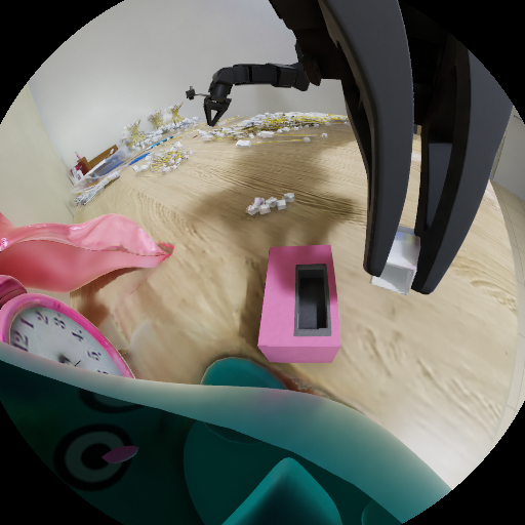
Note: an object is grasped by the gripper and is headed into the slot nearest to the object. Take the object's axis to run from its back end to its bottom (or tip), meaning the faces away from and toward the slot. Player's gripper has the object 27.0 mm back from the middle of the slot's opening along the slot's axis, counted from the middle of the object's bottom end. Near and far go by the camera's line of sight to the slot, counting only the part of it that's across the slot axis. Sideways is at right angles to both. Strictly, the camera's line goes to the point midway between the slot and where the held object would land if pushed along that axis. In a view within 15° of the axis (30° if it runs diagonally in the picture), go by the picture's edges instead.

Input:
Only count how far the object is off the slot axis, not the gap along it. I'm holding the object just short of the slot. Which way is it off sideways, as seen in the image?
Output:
Right.

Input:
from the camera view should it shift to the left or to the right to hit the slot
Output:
to the left

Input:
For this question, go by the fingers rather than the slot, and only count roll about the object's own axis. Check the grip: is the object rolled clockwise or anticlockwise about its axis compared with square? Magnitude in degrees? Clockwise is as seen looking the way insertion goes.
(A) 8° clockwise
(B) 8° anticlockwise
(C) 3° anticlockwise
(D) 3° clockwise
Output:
A

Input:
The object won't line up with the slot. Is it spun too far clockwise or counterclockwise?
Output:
It's spun 30° too far clockwise.

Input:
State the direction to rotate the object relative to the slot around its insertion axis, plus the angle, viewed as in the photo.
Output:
counterclockwise, 30°

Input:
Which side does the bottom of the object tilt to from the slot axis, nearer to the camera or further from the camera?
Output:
Nearer

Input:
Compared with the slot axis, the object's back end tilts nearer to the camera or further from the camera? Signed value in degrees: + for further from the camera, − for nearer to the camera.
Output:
+17
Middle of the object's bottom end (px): (395, 263)
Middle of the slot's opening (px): (312, 296)
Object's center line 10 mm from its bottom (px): (402, 231)
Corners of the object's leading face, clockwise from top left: (385, 241), (412, 248), (407, 296), (368, 284)
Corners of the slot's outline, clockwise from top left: (298, 270), (324, 269), (327, 328), (297, 328)
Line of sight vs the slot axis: 30°
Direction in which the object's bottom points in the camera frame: [0.11, 0.84, 0.53]
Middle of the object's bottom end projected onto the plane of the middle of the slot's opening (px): (372, 308)
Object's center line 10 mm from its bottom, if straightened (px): (405, 238)
